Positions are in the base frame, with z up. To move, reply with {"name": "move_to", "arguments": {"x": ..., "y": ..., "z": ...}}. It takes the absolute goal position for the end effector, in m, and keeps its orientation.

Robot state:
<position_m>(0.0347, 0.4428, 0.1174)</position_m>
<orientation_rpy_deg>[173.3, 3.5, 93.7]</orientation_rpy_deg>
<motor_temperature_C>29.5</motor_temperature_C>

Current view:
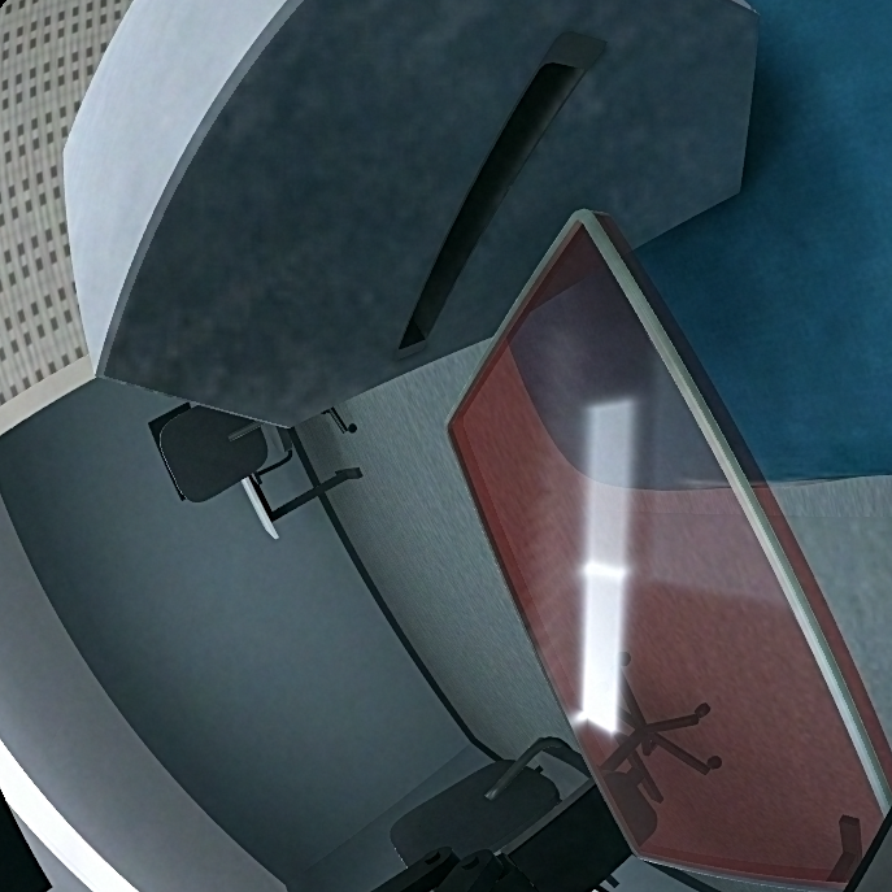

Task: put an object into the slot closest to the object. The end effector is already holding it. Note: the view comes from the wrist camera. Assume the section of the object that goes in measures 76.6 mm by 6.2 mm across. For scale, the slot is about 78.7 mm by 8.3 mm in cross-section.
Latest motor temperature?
29.5 C
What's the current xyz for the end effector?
(0.0347, 0.4428, 0.1174)
